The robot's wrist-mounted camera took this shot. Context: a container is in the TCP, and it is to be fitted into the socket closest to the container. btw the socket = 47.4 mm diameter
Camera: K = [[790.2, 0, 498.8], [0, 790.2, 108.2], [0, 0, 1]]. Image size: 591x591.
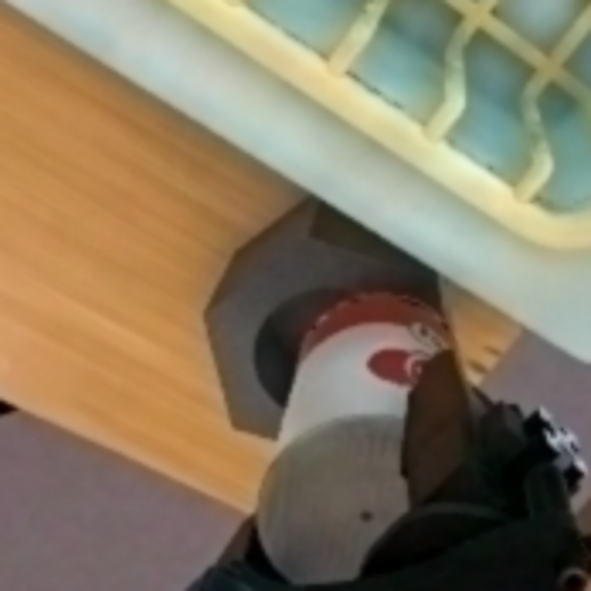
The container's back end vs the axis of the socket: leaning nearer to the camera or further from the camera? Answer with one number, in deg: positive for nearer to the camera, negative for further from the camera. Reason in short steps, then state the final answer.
If it were straight, the container would be seen about 35° from end-on
It's seen about 31° from end-on
Its back end leans 35 - 31 = 4° nearer to the camera, so its leading end points further from the camera
=> +4
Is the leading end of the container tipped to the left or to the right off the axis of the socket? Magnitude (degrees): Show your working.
Leading end at (380, 367)
50 mm back along its center line: (369, 488)
If it were straight, that would be at (367, 502)
The difference has a component of 0.0 px to the left
At about 4.53 px/mm, that's 0.0 / 4.53 = 0.0 mm
Its back end leans asin(0.0 / 50) = 0° that way
=> 0°
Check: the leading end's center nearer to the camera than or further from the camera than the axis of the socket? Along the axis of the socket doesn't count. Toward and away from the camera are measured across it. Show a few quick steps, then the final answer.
Leading end at (380, 367), socket at (333, 357)
Gap along the axis ≈ 16.0 mm
Pushed straight in, it lands at (383, 335)
Its miss has a component of 26.9 px nearer to the camera
Scale that way ≈ 2.89 px/mm
Offset = 26.9 / 2.89 = 9.3 mm
=> nearer
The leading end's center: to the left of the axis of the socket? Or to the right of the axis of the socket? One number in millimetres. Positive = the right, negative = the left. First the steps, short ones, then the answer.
Leading end at (380, 367), socket at (333, 357)
Gap along the axis ≈ 16.0 mm
Pushed straight in, it lands at (383, 335)
Its miss has a component of 46.4 px to the right
Scale that way ≈ 3.34 px/mm
Offset = 46.4 / 3.34 = 13.9 mm
=> +13.9
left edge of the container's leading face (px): (298, 358)
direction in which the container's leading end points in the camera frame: [-0.10, -0.22, 0.97]
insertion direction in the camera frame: [-0.08, -0.29, 0.95]
